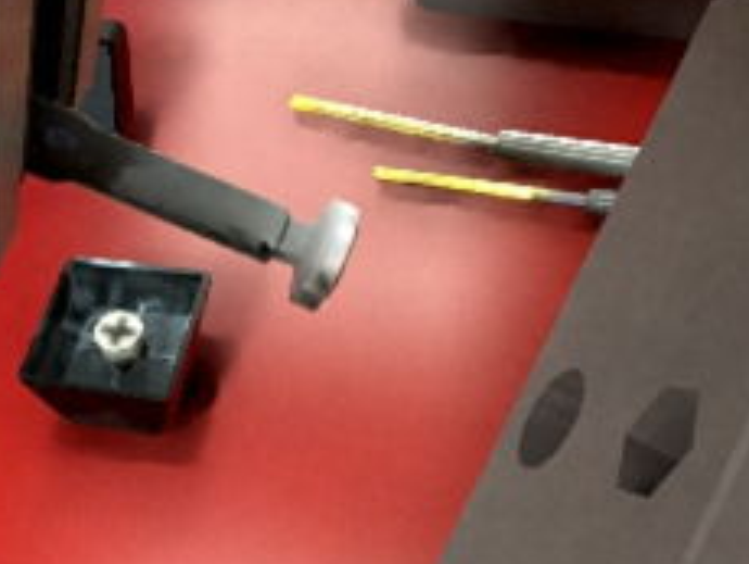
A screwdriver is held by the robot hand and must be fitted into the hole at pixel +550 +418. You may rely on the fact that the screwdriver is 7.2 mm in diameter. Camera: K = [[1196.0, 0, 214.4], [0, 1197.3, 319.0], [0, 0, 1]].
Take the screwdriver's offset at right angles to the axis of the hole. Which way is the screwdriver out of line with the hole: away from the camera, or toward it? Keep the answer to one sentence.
It is out of line toward the camera.

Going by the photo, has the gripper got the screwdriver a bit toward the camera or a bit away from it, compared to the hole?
A bit toward the camera, 5.4 mm.

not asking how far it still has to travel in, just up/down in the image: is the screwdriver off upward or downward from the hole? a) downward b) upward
b

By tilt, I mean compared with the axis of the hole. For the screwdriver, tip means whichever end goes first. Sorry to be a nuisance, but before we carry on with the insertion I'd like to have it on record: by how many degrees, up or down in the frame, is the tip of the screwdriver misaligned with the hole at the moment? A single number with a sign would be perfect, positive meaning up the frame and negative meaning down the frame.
+5°

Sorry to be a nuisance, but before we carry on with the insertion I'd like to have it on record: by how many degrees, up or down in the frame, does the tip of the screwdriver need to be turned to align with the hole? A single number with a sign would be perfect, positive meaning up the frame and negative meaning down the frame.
-5°

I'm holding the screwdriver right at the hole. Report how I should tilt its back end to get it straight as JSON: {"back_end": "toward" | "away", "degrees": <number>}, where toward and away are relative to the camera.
{"back_end": "toward", "degrees": 2}
